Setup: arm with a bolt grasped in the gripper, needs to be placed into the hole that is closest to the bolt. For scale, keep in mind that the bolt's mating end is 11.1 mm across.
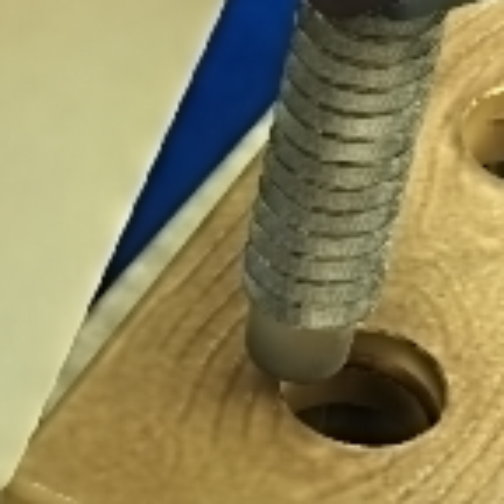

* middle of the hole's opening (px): (363, 384)
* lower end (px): (294, 352)
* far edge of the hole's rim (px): (373, 328)
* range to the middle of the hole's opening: 37.8 cm
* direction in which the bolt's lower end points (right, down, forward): [-0.22, 0.74, 0.63]
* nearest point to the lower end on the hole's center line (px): (368, 358)
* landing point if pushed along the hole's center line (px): (289, 378)
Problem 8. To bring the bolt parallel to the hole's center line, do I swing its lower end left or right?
right
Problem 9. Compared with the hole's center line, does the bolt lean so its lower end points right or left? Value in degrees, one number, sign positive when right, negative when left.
-2
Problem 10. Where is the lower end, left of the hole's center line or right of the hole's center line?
left
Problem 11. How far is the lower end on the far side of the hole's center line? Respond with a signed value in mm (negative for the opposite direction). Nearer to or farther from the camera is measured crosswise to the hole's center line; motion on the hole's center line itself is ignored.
-0.8
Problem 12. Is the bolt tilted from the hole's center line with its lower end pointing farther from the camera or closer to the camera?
closer
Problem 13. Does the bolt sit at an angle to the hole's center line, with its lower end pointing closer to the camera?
yes
